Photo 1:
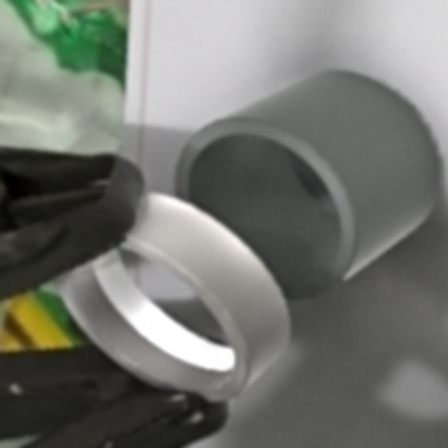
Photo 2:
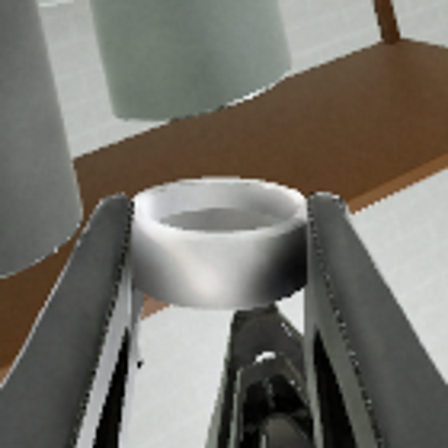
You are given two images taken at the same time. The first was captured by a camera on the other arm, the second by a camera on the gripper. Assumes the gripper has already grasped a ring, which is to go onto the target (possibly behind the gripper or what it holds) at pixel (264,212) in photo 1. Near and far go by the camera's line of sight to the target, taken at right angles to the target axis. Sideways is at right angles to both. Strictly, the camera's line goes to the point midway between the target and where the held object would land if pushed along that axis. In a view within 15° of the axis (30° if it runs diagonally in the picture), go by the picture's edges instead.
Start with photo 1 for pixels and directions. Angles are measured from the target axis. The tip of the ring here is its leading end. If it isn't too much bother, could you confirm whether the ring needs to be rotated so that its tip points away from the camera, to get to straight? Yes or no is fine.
Yes
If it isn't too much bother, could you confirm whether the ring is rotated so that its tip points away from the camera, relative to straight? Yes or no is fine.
No
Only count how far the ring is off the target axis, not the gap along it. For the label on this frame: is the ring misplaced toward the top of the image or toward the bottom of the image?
Bottom
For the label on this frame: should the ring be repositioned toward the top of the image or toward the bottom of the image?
Top
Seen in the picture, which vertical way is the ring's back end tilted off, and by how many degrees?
Down, 7°
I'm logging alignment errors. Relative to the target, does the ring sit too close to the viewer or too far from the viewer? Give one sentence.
It sits too close to the viewer.
